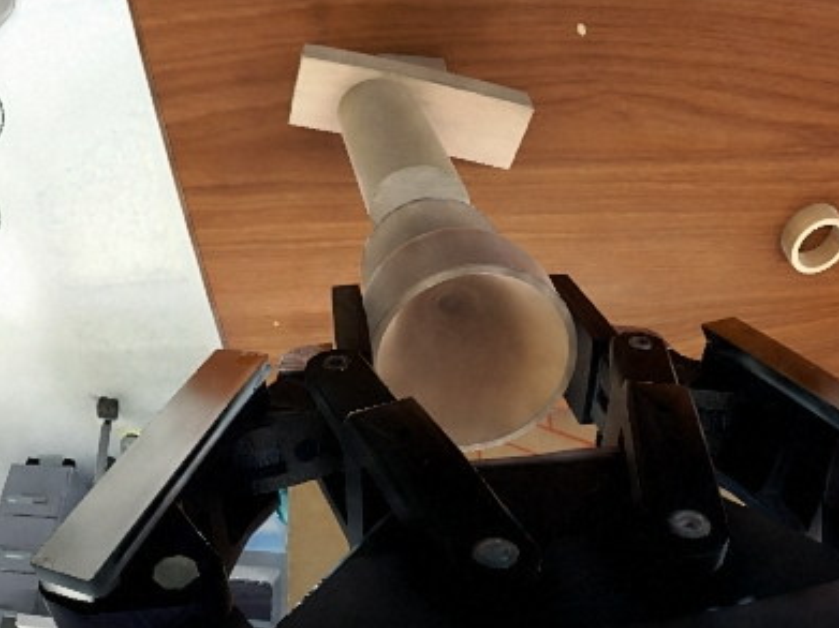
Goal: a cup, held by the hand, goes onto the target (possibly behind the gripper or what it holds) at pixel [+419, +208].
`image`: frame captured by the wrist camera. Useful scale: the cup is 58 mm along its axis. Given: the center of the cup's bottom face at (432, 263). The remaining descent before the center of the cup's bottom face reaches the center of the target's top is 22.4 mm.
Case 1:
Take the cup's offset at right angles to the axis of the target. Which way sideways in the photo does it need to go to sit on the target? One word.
left

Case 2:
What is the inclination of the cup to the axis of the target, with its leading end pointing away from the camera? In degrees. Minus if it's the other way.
+18

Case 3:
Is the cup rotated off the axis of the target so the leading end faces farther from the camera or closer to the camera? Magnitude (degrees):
18° farther

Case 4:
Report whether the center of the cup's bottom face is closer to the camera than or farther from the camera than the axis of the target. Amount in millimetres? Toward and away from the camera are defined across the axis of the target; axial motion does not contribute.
4 mm farther

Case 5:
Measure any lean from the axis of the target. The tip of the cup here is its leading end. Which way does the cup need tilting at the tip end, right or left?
Right

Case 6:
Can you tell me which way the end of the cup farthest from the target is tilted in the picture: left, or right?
Right

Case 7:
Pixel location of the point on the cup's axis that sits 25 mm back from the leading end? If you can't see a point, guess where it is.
(448, 300)

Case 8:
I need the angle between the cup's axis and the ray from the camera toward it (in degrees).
24

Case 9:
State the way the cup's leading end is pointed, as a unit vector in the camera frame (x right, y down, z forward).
[-0.03, -0.47, 0.88]

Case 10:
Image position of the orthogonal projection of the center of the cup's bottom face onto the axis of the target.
(425, 255)

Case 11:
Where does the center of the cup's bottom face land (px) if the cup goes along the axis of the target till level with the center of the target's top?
(426, 217)
